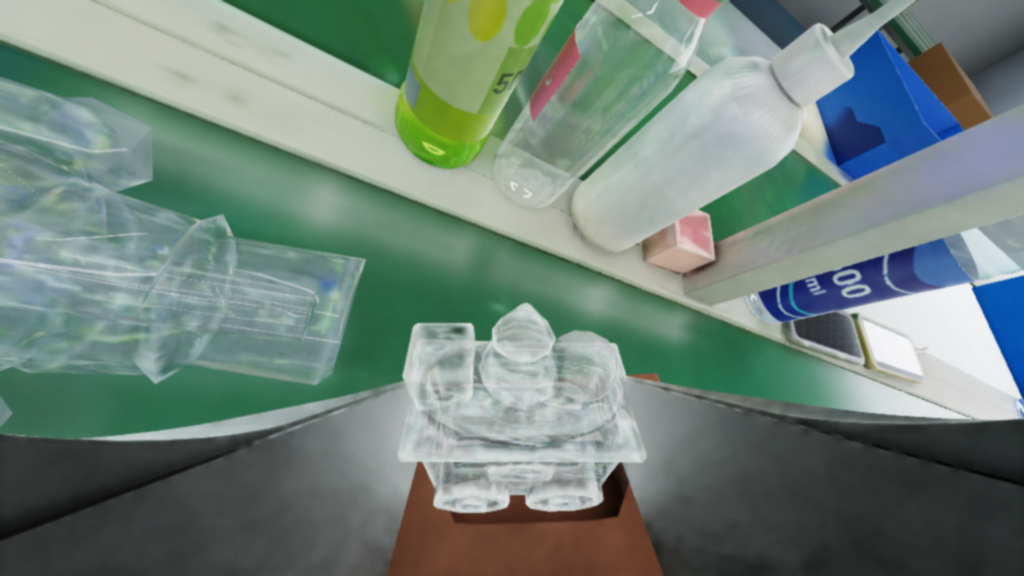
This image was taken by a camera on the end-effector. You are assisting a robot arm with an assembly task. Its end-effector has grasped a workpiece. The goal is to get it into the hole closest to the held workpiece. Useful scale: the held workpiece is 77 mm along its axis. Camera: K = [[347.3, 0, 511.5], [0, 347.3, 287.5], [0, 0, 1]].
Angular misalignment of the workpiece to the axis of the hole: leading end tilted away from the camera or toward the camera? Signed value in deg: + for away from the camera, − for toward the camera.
10.2
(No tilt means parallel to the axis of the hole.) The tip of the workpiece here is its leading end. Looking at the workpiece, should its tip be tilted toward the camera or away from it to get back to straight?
toward
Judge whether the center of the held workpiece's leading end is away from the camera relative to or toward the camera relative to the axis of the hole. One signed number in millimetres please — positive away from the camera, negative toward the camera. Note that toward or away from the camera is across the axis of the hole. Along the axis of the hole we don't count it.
1
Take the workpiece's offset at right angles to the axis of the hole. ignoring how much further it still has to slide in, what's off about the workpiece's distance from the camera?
it's too far
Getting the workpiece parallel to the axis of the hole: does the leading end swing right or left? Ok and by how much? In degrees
Right, 2.5°
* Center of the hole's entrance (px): [532, 464]
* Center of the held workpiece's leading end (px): [516, 457]
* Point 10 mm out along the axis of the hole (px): [532, 448]
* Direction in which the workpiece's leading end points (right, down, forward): [0.01, 0.70, 0.71]
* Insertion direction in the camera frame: [0.06, 0.81, 0.58]
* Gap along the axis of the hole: 4 mm
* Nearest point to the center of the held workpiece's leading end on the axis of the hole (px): [532, 458]
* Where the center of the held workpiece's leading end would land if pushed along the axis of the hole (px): [516, 463]
